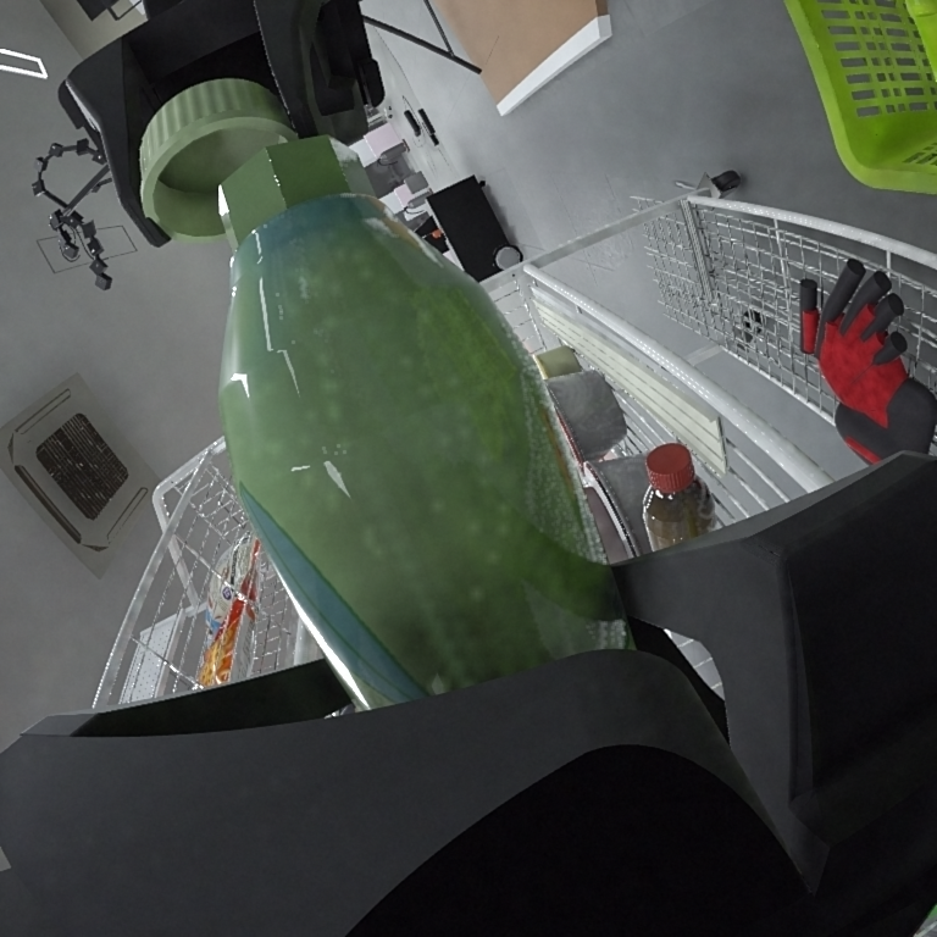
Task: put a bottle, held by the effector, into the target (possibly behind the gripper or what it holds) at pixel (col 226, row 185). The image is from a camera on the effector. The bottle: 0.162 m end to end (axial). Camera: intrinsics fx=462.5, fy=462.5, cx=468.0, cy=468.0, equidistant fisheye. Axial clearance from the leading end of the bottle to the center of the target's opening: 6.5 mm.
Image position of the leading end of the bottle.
(287, 182)
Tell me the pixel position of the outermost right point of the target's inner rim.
(297, 156)
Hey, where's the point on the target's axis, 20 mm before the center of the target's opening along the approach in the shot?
(251, 261)
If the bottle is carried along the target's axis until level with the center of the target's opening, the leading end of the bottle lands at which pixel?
(278, 160)
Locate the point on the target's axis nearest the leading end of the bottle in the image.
(233, 207)
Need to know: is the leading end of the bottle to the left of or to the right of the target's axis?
Right
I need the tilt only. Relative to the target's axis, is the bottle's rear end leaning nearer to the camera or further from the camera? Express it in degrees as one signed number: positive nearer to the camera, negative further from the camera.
-12
